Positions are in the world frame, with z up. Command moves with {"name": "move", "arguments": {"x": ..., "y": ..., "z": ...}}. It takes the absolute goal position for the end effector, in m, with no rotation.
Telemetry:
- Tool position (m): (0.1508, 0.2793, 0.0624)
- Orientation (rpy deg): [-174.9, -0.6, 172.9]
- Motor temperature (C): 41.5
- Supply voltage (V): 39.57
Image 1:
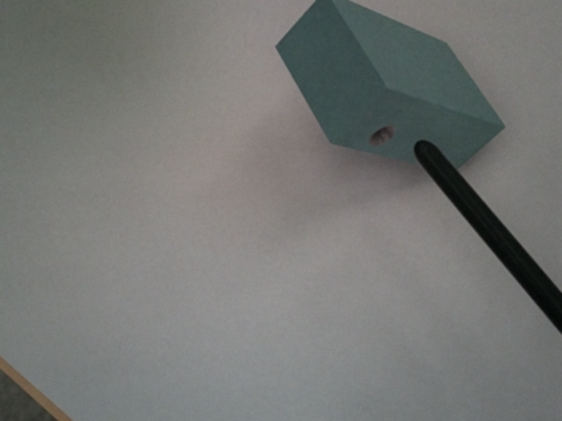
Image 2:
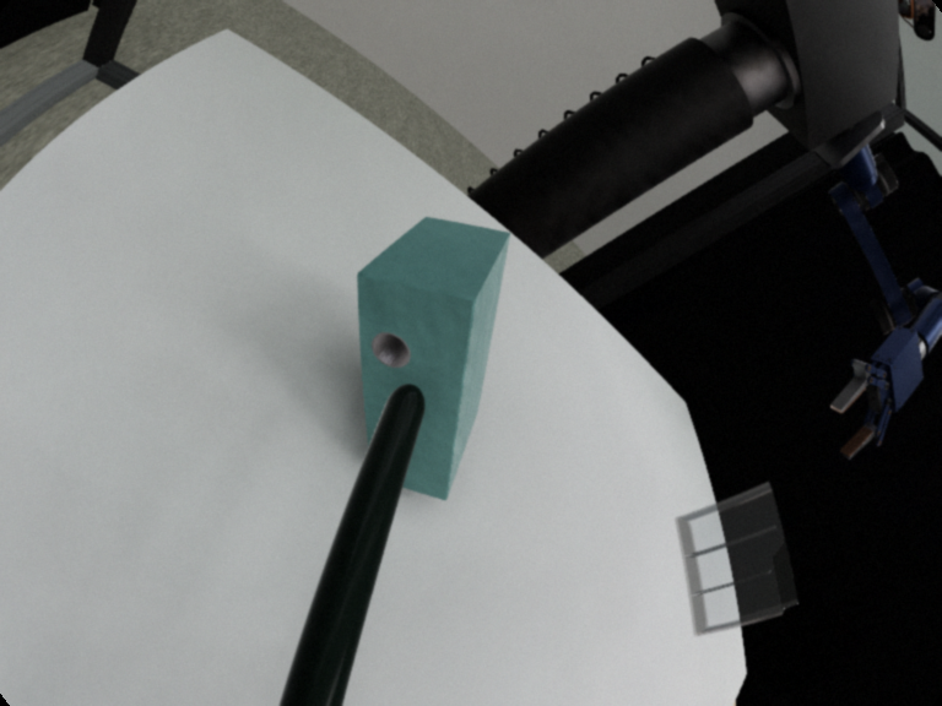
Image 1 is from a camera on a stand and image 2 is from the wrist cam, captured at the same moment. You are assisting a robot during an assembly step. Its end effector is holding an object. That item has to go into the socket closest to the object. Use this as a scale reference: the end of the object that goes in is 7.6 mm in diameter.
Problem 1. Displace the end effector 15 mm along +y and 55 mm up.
{"name": "move", "arguments": {"x": 0.1508, "y": 0.2943, "z": 0.1174}}
